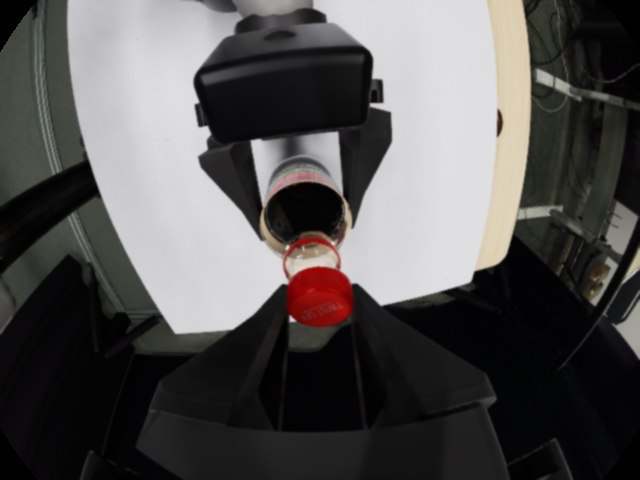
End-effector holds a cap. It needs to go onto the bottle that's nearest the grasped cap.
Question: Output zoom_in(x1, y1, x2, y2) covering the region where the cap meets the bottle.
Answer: zoom_in(280, 240, 380, 340)
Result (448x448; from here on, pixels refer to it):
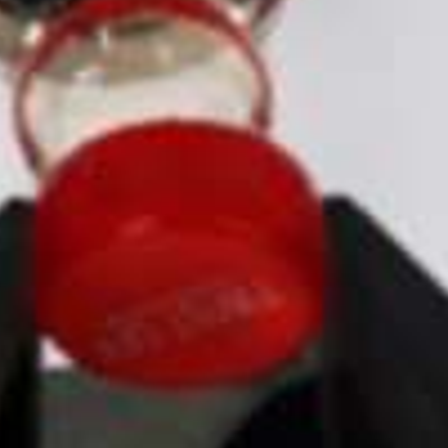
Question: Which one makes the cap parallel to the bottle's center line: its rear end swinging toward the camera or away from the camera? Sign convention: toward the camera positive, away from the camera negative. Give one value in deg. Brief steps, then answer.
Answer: Leading end at (177, 219)
10 mm back along its center line: (179, 295)
If it were straight, that would be at (189, 286)
The difference has a component of 8.9 px away from the camera
At about 7.23 px/mm, that's 8.9 / 7.23 = 1.2 mm
Its rear end leans asin(1.2 / 10) = 7° that way, so its leading end points toward the camera
=> 7
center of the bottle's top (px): (153, 181)
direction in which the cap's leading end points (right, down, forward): [-0.02, -0.61, 0.79]
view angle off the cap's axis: 49°
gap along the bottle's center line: 6.6 mm
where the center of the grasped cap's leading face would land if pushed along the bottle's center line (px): (170, 179)
